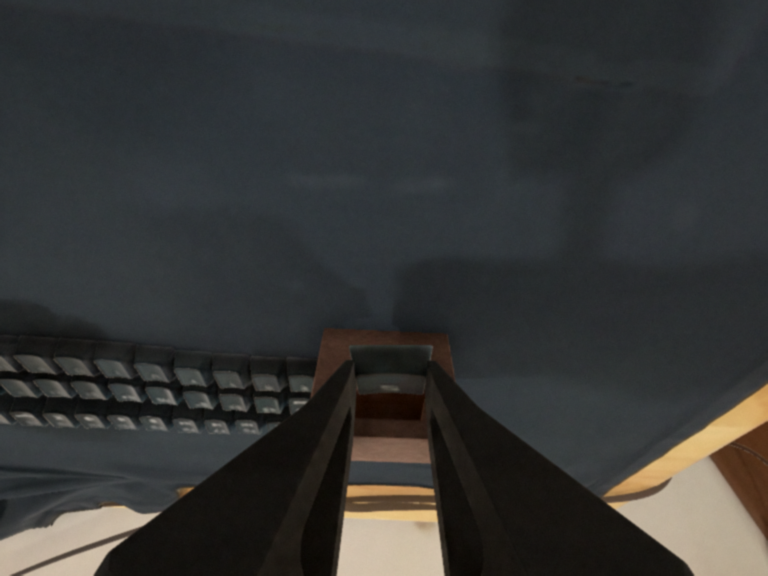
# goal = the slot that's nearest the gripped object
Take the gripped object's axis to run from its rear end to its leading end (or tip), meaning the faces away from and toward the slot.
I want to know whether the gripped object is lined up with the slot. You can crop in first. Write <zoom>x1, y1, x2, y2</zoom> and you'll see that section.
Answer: <zoom>310, 330, 480, 500</zoom>
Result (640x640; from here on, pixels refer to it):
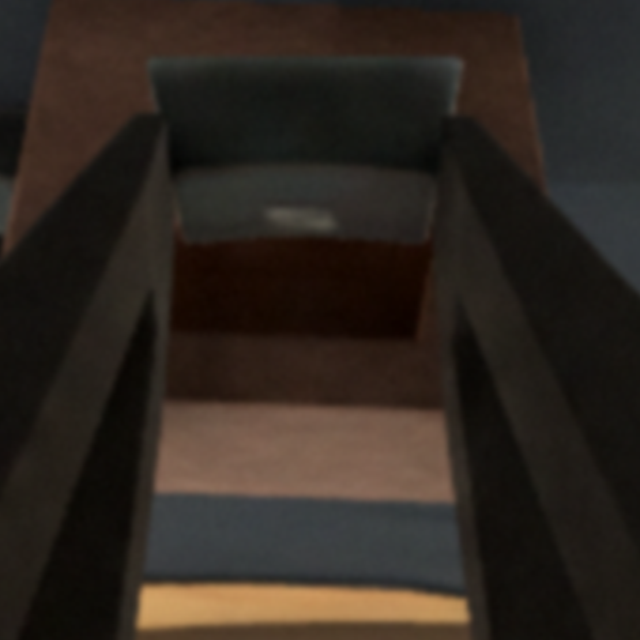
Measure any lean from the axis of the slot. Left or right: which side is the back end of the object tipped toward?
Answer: Left
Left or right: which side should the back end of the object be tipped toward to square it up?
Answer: Right
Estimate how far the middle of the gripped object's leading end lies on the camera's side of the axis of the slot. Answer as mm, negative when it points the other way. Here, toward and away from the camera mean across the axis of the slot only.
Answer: -0.5
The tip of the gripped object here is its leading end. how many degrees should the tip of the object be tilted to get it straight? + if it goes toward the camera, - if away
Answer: +5.1°
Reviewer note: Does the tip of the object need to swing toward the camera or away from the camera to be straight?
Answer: The tip needs to swing 5.1° toward the camera.
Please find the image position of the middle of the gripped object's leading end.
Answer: (304, 201)
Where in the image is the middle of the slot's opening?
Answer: (295, 277)
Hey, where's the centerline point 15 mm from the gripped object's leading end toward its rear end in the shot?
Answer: (304, 115)
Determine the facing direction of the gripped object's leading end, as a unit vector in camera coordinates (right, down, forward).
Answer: [0.01, 0.70, 0.72]
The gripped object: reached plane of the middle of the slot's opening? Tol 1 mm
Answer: no
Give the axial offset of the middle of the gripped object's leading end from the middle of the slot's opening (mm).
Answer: 13.0 mm
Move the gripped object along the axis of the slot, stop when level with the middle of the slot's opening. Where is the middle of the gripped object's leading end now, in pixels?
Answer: (295, 273)
